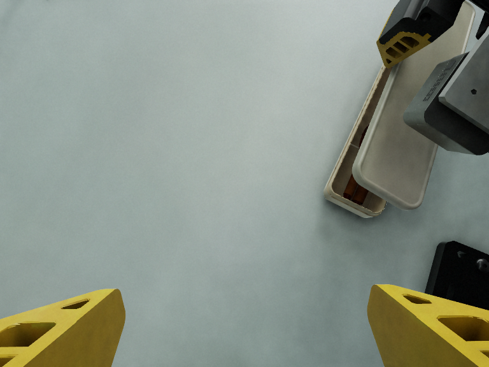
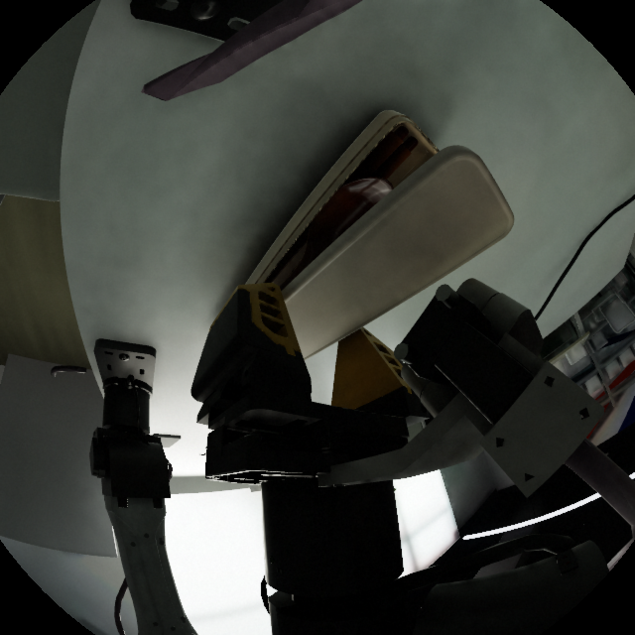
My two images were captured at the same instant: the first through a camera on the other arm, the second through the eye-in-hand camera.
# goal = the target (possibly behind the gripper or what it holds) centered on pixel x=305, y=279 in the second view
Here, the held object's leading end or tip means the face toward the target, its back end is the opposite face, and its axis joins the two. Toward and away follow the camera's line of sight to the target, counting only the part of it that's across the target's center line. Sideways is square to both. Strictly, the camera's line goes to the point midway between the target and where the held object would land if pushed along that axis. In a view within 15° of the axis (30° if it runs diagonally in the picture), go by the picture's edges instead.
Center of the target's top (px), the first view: [400, 97]
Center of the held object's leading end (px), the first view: [420, 81]
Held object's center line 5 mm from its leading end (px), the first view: [424, 77]
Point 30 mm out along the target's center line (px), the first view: [419, 79]
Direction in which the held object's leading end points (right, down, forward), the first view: [-0.23, 0.27, 0.93]
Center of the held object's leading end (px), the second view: [315, 312]
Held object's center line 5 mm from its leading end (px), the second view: [315, 319]
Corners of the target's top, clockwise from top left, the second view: [404, 112], [454, 170], [260, 362], [211, 355]
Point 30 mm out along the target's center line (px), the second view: [315, 314]
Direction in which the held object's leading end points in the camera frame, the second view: [-0.02, -0.83, 0.56]
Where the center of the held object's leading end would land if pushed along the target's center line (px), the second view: [305, 276]
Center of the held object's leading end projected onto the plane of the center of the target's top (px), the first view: [400, 99]
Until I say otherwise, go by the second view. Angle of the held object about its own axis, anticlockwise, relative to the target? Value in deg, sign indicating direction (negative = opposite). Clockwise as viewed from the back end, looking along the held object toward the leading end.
-0.6
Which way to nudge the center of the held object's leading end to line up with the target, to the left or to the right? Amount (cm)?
0.05 cm left
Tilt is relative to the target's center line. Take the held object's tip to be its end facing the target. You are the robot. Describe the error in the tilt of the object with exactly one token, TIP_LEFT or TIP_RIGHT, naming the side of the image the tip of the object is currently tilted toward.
TIP_RIGHT
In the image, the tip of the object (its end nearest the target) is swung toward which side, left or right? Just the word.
right
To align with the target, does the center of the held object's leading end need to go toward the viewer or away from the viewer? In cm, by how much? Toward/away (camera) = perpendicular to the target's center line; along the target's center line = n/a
0.21 cm away
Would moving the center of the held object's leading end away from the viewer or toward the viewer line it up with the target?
Away
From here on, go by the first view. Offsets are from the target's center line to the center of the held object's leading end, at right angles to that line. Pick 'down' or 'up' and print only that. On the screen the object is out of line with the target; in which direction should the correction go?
up
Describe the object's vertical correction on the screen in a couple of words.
Move it up
